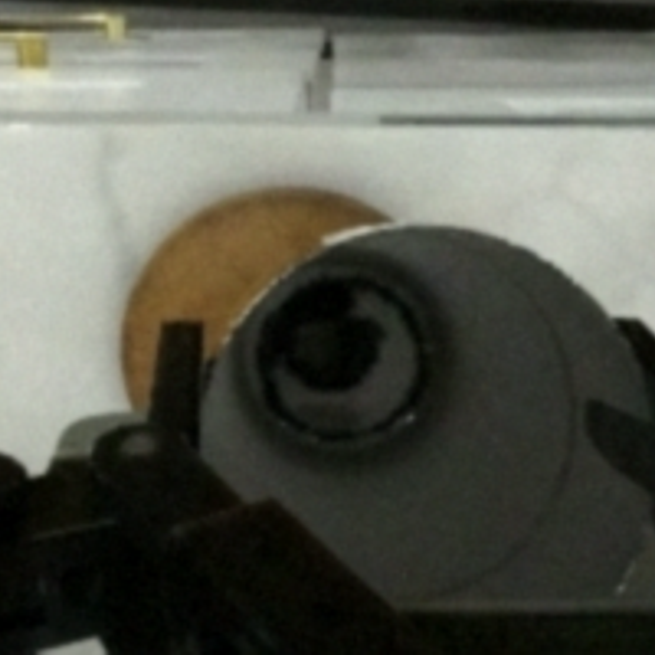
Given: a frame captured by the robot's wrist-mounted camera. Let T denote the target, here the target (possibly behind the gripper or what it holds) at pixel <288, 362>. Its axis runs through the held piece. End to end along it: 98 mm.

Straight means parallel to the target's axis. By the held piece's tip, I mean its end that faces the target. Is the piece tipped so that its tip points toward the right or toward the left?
Its tip points toward the left.
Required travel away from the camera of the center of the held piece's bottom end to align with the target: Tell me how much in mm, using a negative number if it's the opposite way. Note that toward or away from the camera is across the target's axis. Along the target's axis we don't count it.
+16.8
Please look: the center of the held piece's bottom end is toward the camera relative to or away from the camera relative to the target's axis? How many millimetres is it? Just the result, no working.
toward, 16.8 mm
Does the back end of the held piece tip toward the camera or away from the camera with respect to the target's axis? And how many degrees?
toward, 13.0°
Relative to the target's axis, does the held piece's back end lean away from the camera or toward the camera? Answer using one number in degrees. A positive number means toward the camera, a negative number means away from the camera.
+13.0
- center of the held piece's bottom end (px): [339, 355]
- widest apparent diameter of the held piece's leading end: 194 px
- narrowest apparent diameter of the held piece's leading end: 191 px
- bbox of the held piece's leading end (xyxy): [243, 259, 435, 452]
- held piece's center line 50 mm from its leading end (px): [372, 394]
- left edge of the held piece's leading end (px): [243, 349]
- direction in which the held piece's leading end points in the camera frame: [0.00, 0.03, 1.00]
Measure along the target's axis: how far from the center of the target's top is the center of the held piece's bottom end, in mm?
Hard to tell from this far: about 11 to 40 mm. A closer look would help.
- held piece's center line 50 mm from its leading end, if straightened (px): [340, 448]
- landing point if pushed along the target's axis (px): [338, 310]
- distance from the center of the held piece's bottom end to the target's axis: 21.5 mm
